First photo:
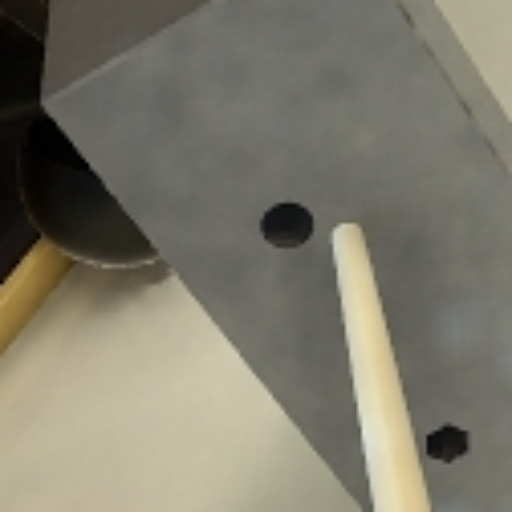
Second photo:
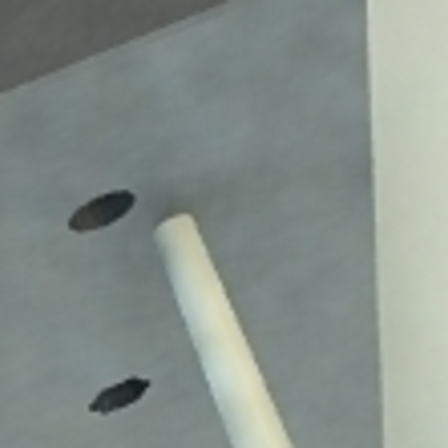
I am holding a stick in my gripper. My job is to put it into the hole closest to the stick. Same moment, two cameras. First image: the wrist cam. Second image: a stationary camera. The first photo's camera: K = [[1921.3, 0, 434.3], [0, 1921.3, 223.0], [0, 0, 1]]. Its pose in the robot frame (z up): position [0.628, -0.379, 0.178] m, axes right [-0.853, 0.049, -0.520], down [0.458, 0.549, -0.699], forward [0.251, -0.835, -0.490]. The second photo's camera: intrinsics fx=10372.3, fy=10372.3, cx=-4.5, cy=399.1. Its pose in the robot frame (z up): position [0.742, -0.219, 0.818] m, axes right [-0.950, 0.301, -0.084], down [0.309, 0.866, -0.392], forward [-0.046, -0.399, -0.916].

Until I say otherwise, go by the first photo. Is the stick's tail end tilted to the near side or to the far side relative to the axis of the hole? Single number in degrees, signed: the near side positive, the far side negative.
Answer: -8

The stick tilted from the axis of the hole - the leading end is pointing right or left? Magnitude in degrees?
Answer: 1 deg left

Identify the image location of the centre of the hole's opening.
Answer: (287, 225)

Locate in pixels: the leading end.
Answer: (346, 233)

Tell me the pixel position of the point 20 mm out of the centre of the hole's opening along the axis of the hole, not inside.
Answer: (300, 328)

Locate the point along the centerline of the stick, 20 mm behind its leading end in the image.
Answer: (372, 358)

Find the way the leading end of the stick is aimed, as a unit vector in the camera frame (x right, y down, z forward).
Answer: [-0.16, -0.61, 0.77]

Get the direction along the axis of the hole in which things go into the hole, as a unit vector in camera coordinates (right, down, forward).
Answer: [-0.13, -0.50, 0.85]

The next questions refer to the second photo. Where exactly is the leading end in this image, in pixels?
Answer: (170, 221)

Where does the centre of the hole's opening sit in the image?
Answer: (101, 211)

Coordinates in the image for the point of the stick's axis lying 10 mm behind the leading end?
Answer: (216, 335)

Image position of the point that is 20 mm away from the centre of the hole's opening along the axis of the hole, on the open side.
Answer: (204, 426)

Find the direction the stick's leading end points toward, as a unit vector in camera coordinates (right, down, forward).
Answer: [-0.36, -0.89, 0.27]

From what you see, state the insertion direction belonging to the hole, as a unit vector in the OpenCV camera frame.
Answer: [-0.39, -0.83, 0.39]

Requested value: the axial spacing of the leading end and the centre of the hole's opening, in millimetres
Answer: 1.4

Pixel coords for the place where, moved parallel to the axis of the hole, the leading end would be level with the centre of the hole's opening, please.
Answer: (163, 206)

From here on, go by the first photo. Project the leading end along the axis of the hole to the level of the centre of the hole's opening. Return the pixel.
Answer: (345, 226)
